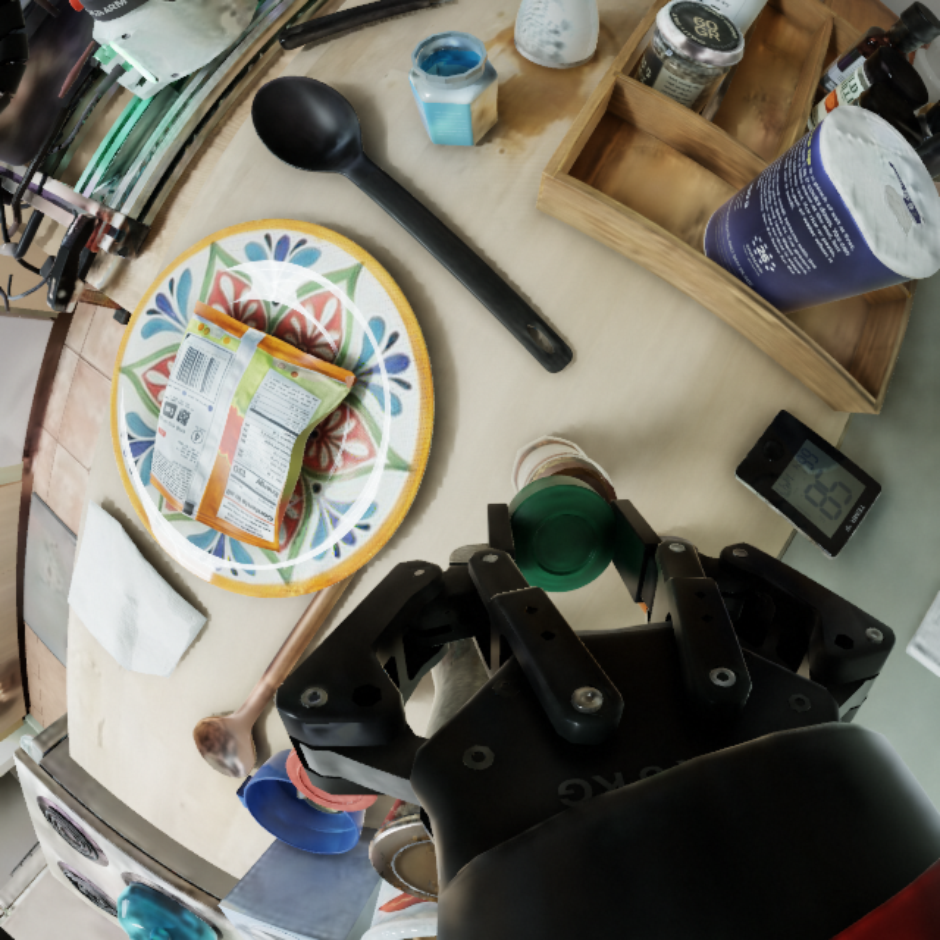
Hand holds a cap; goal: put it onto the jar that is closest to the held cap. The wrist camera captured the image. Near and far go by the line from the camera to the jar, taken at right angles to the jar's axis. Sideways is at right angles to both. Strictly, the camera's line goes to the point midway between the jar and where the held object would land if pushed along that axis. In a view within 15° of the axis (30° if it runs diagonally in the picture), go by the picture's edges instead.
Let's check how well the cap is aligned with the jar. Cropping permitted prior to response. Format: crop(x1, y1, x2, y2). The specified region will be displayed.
crop(440, 420, 670, 650)
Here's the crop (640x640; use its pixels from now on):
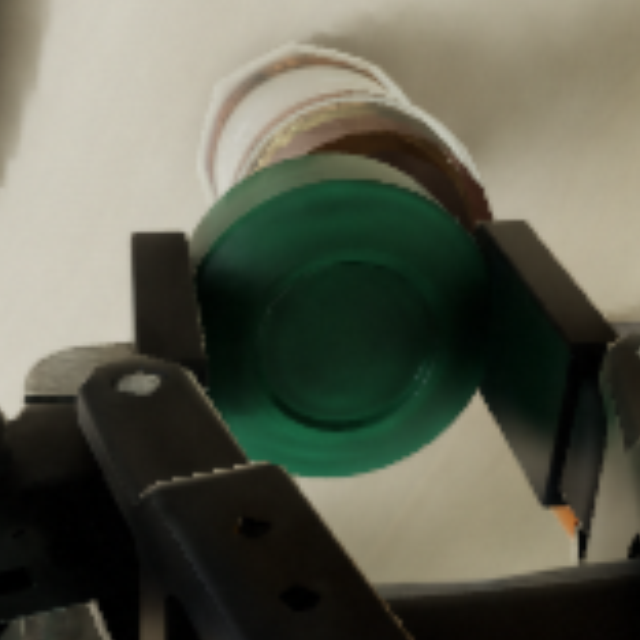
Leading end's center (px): [321, 293]
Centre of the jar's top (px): [375, 254]
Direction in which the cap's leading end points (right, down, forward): [0.01, -0.24, 0.97]
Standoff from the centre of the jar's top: 4.0 mm
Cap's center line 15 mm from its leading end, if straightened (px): [335, 324]
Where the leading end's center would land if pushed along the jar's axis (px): [318, 285]

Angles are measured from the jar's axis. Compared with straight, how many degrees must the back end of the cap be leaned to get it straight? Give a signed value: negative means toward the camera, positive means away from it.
-6°

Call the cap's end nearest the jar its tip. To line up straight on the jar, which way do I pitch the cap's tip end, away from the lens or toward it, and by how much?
Away from the lens, 6°
